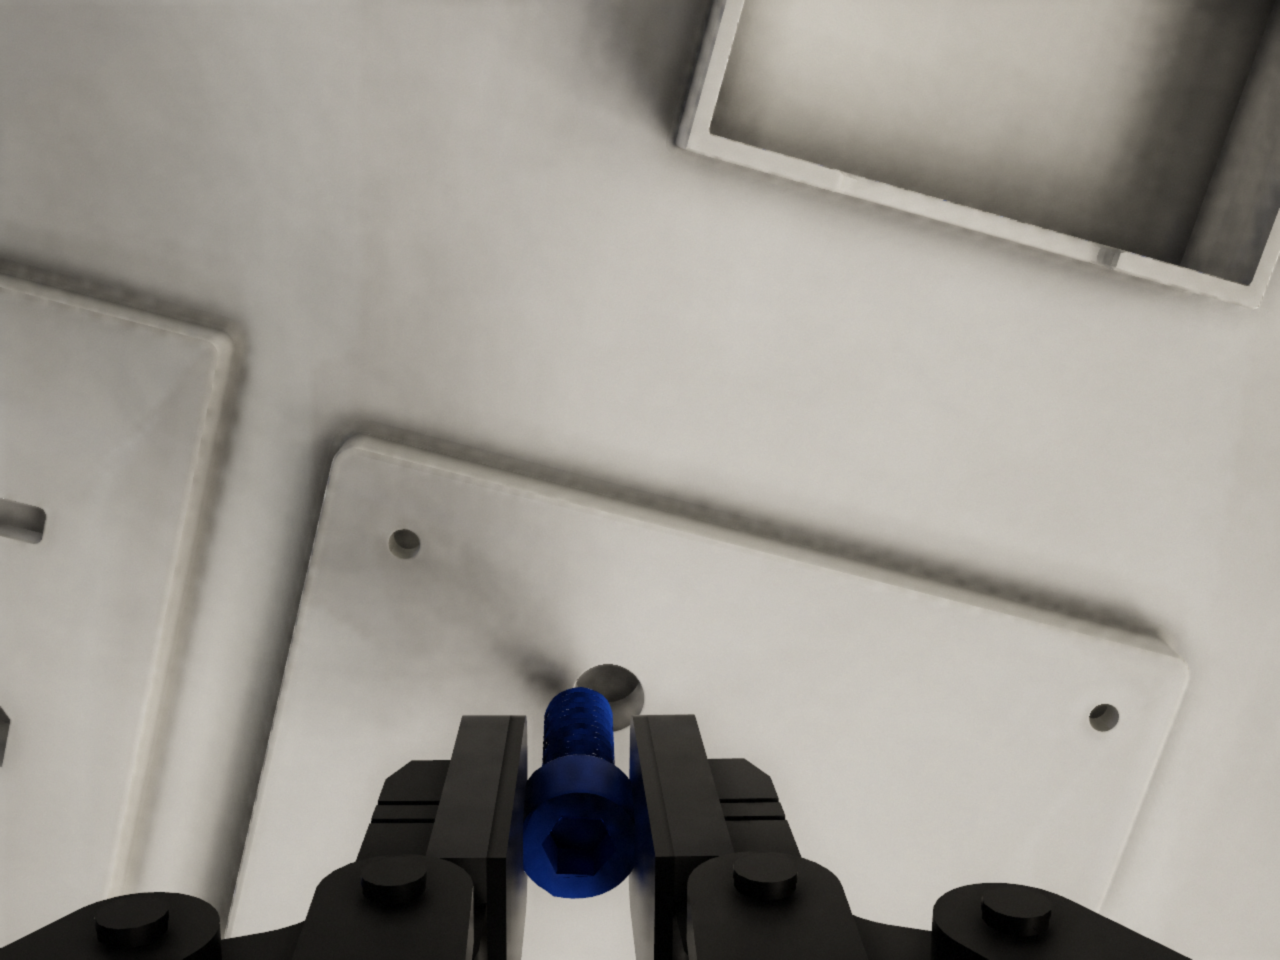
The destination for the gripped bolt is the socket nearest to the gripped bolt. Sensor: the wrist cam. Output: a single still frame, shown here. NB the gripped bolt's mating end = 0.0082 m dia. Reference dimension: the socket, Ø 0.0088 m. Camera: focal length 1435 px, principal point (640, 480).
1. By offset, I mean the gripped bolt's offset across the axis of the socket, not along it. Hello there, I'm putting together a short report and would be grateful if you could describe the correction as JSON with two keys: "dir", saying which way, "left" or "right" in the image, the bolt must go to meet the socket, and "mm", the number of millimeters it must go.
{"dir": "right", "mm": 3.5}
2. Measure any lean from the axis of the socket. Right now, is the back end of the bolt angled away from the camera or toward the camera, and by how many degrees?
Away from the camera, 4 degrees
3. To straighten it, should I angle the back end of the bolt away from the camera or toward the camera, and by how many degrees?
Toward the camera, 4 degrees
